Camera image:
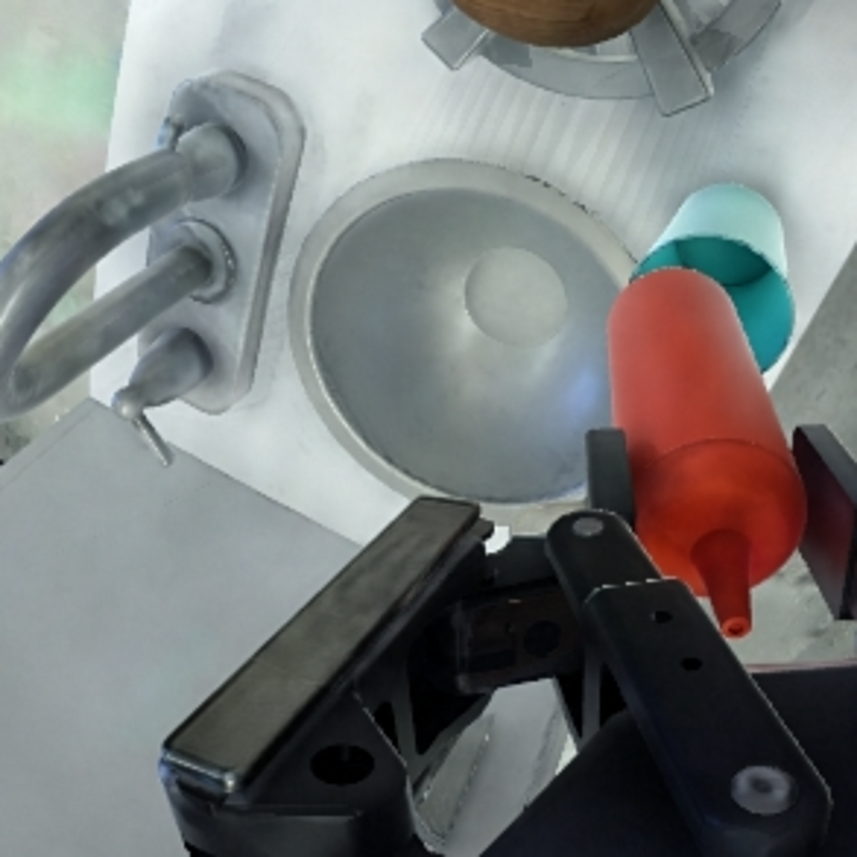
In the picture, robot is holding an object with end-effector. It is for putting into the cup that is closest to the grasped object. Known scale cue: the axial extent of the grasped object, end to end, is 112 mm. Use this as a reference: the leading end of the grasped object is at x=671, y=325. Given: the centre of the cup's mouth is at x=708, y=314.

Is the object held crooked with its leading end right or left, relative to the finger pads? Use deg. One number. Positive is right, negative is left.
1

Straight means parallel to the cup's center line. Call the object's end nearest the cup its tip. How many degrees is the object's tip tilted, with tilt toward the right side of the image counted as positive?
-13°

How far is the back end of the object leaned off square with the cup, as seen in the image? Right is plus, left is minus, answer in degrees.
13°

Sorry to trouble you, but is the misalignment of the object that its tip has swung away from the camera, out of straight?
Yes

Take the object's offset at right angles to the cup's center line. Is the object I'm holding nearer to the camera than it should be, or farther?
It's nearer than it should be.
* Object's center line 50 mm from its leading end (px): x=694, y=424
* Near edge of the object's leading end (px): x=687, y=266
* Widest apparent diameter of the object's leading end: 129 px
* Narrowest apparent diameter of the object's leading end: 116 px
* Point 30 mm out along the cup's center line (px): x=696, y=363
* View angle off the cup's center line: 25°
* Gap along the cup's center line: 19 mm
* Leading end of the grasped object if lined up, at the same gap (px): x=701, y=343
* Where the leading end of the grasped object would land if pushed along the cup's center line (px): x=681, y=298
